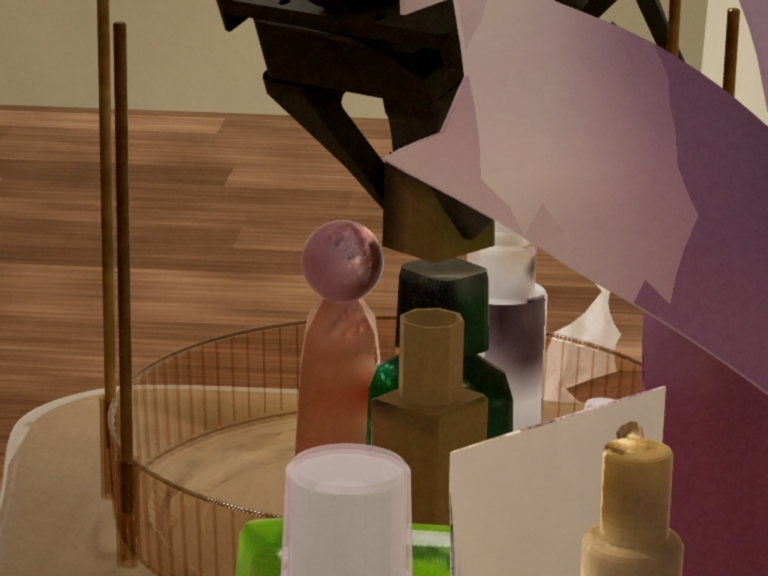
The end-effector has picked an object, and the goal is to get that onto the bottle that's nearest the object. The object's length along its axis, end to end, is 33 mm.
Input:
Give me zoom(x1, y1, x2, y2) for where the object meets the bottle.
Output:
zoom(300, 140, 530, 370)
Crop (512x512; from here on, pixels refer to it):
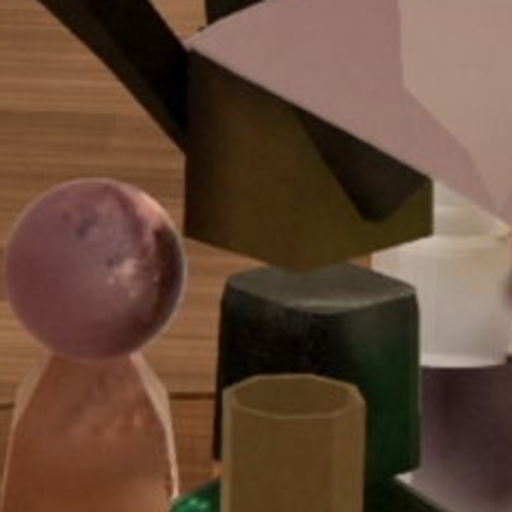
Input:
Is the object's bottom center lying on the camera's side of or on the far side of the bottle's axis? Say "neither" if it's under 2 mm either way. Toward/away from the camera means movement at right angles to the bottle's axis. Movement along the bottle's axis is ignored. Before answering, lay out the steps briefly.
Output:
Bottom at (308, 234), bottle at (294, 396)
Gap along the axis ≈ 29.4 mm
Pushed straight on, it lands at (303, 410)
Its miss has a component of 13.5 px towards the camera
Scale that way ≈ 1.98 px/mm
Offset = 13.5 / 1.98 = 6.8 mm
So: Camera's side
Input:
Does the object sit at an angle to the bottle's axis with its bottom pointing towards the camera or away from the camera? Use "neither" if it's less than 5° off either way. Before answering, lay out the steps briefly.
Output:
Bottom at (308, 234)
10 mm back along its center line: (309, 174)
If it were straight, that would be at (309, 174)
The difference has a component of 0.2 px towards the camera
At about 1.75 px/mm, that's 0.2 / 1.75 = 0.1 mm
Its back end leans asin(0.1 / 10) = 1° that way, so its bottom points away from the camera
So: neither
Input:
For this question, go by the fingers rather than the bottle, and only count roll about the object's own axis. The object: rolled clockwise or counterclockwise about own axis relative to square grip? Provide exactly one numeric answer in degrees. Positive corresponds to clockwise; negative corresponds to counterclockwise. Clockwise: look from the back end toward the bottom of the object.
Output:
+8
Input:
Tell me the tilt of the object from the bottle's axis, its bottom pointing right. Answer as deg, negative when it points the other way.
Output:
+1
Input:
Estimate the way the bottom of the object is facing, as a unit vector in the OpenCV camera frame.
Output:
[-0.01, 0.95, 0.32]
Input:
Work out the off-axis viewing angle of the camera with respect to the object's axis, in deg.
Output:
73
